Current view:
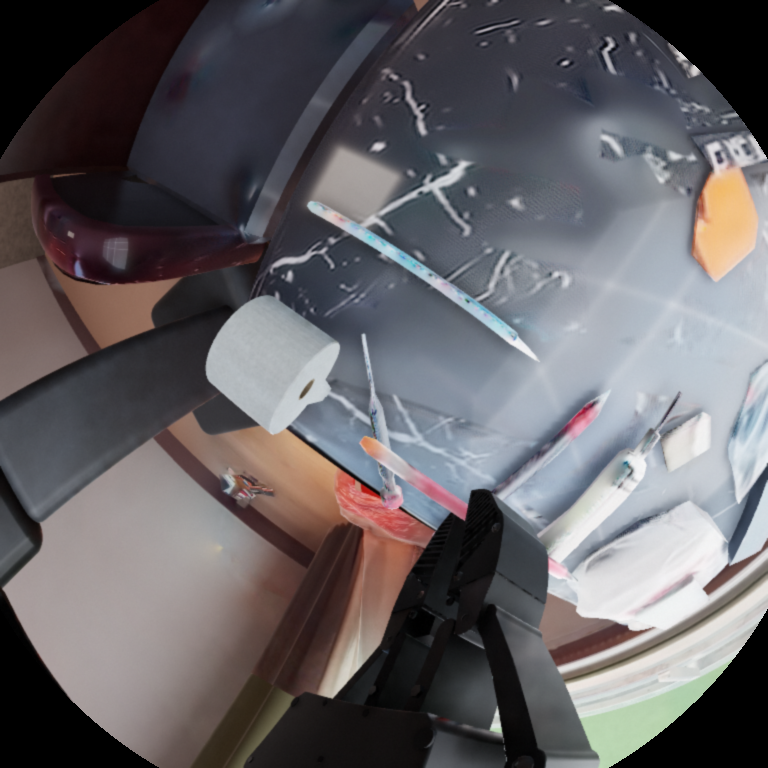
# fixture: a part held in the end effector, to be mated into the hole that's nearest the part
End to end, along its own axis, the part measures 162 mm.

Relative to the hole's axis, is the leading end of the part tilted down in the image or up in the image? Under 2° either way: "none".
none
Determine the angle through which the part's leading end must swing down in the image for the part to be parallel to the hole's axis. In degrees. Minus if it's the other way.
1
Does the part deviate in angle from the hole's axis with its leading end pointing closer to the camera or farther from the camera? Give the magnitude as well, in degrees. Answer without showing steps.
0°
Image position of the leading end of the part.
(362,439)
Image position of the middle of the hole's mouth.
(306,389)
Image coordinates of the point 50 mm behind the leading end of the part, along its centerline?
(448,500)
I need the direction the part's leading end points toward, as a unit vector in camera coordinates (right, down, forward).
[-0.80, -0.60, 0.01]
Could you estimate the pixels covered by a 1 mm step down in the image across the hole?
2.2
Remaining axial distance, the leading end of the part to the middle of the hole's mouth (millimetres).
34.0 mm
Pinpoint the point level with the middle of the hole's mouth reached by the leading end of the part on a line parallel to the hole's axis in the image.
(301,395)
